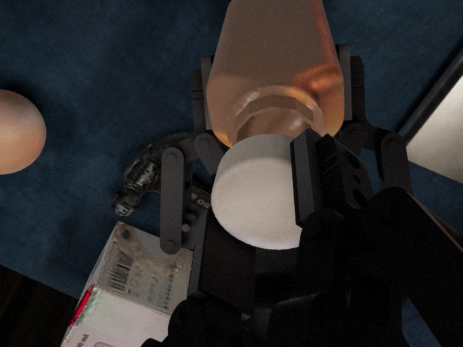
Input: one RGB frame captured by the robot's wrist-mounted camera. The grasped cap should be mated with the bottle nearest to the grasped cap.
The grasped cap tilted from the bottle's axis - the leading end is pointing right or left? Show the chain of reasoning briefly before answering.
Leading end at [274, 180]
10 mm back along its center line: [271, 199]
If it were straight, that would be at [274, 198]
The difference has a component of 2.3 px left
At about 2.95 px/mm, that's 2.3 / 2.95 = 0.8 mm
Its back end leans asin(0.8 / 10) = 5° that way, so its leading end points right
Final answer: Right
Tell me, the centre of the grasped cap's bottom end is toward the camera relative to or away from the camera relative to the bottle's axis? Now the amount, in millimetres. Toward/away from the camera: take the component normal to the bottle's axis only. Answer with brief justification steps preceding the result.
Leading end at [274, 180], bottle at [275, 145]
Gap along the axis ≈ 24.1 mm
Pushed straight on, it lands at [274, 144]
Its miss has a component of 1.1 px toward the camera
Scale that way ≈ 2.12 px/mm
Offset = 1.1 / 2.12 = 0.5 mm
Final answer: 0.5 mm toward
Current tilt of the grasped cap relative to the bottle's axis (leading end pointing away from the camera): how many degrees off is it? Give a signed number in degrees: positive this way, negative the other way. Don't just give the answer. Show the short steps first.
Leading end at [274, 180]
10 mm back along its center line: [271, 199]
If it were straight, that would be at [274, 198]
The difference has a component of 1.0 px away from the camera
At about 2.3 px/mm, that's 1.0 / 2.3 = 0.4 mm
Its back end leans asin(0.4 / 10) = 2° that way, so its leading end points toward the camera
Final answer: -2
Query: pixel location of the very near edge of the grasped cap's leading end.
[273, 132]
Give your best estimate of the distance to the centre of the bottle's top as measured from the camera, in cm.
18.8 cm
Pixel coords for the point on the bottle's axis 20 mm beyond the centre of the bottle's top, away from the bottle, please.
[275, 175]
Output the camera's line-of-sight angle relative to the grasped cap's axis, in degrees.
39
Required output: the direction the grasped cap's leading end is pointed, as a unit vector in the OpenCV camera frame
[0.15, -0.61, 0.77]
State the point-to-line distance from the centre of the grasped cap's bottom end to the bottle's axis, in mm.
0.7
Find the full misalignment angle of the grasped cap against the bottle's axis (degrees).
5
